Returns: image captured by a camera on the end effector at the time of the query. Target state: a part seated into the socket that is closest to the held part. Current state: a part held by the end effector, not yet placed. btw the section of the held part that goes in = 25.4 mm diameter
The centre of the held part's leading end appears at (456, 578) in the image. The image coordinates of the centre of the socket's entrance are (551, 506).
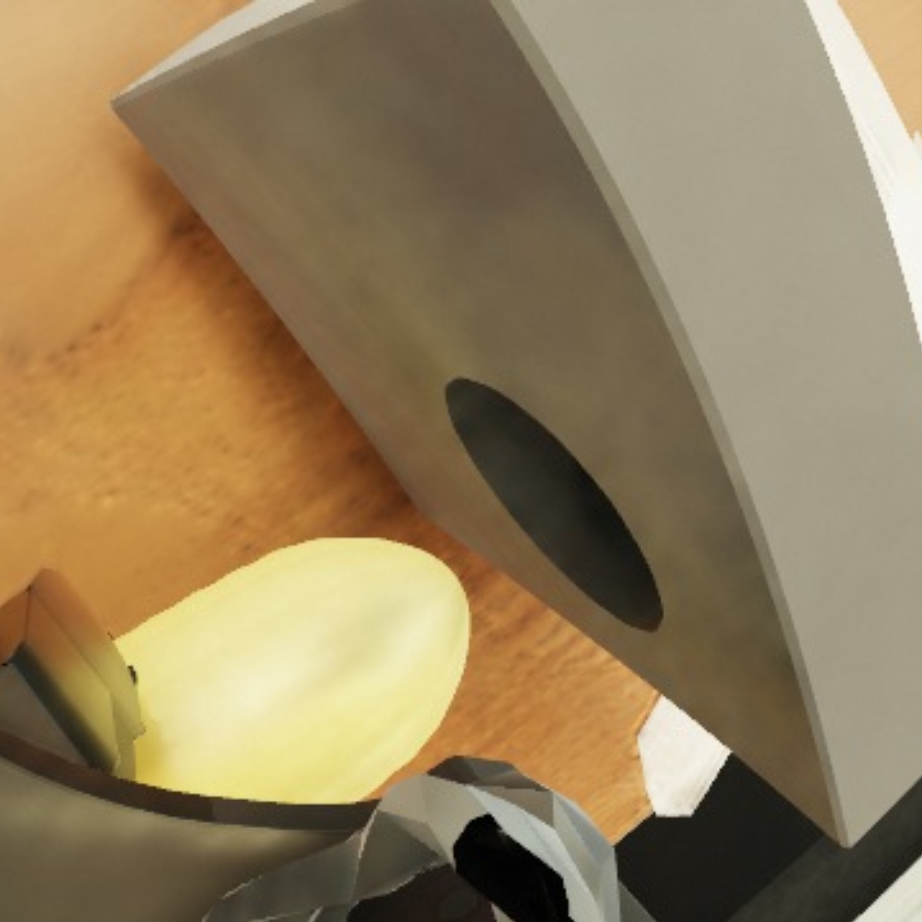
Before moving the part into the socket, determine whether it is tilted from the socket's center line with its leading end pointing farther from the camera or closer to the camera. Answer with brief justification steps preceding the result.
If it were straight, the part would be seen about 81° from end-on
It's seen about 84° from end-on
Its tail end leans 84 - 81 = 3° farther from the camera, so its leading end points closer to the camera
Answer: closer

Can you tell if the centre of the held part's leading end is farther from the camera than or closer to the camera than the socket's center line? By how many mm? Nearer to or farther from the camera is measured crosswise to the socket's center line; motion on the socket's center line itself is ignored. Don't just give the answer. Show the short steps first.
Leading end at (456, 578), socket at (551, 506)
Gap along the axis ≈ 9.1 mm
Pushed straight in, it lands at (519, 525)
Its miss has a component of 36.8 px farther from the camera
Scale that way ≈ 2.47 px/mm
Offset = 36.8 / 2.47 = 14.9 mm
Answer: farther, 14.9 mm

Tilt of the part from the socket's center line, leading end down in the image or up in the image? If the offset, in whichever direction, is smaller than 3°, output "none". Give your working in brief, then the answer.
Leading end at (456, 578)
30 mm back along its center line: (226, 733)
If it were straight, that would be at (242, 758)
The difference has a component of 30.1 px up in the image
At about 9.24 px/mm, that's 30.1 / 9.24 = 3.3 mm
Its tail end leans asin(3.3 / 30) = 6° that way, so its leading end points down in the image
Answer: down
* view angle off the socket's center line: 74°
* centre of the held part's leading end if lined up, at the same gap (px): (479, 568)
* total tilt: 7°
